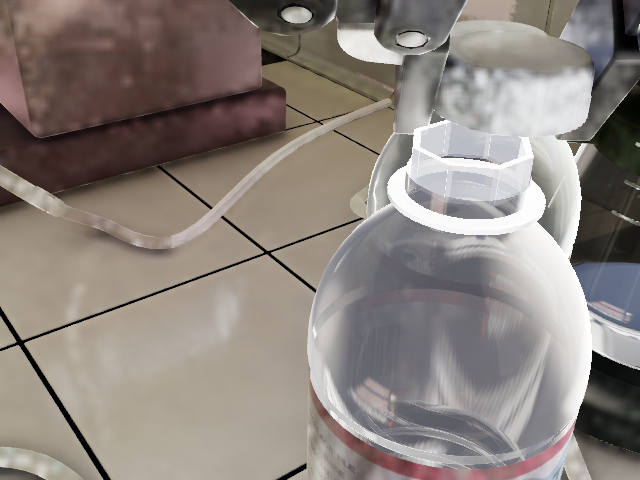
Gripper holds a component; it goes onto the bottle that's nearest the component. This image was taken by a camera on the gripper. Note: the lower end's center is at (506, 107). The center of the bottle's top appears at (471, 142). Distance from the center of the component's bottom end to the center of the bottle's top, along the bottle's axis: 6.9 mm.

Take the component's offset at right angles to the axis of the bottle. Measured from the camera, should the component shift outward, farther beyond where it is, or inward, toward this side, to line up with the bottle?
Inward
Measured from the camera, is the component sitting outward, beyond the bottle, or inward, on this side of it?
Outward
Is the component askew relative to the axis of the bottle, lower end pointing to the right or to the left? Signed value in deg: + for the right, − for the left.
0
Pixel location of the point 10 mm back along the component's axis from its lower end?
(514, 57)
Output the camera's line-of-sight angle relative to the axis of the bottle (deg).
67°
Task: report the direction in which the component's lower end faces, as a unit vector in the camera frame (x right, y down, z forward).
[-0.02, 0.86, 0.51]
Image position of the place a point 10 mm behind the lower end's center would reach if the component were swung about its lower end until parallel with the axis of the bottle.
(514, 57)
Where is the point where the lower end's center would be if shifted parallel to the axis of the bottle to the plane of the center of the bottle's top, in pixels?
(501, 140)
